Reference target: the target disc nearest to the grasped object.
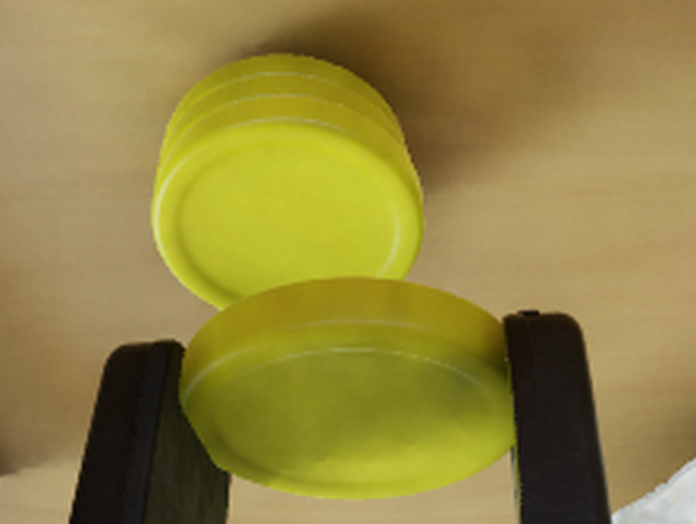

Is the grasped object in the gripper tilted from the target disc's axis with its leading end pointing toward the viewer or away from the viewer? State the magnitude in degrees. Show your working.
Leading end at (353, 378)
10 mm back along its center line: (353, 476)
If it were straight, that would be at (354, 470)
The difference has a component of 7.1 px away from the viewer
At about 6.12 px/mm, that's 7.1 / 6.12 = 1.2 mm
Its tail end leans asin(1.2 / 10) = 7° that way, so its leading end points toward the viewer
Answer: toward, 7°
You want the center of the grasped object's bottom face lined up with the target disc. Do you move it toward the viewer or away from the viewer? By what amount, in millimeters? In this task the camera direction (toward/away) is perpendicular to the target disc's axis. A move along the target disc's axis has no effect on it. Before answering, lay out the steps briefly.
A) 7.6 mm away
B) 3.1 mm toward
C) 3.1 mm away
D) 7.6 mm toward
Leading end at (353, 378), target disc at (287, 236)
Gap along the axis ≈ 22.9 mm
Pushed straight on, it lands at (352, 217)
Its miss has a component of 20.6 px toward the viewer
Scale that way ≈ 6.64 px/mm
Offset = 20.6 / 6.64 = 3.1 mm
Answer: C
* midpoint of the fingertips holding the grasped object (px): (356, 386)
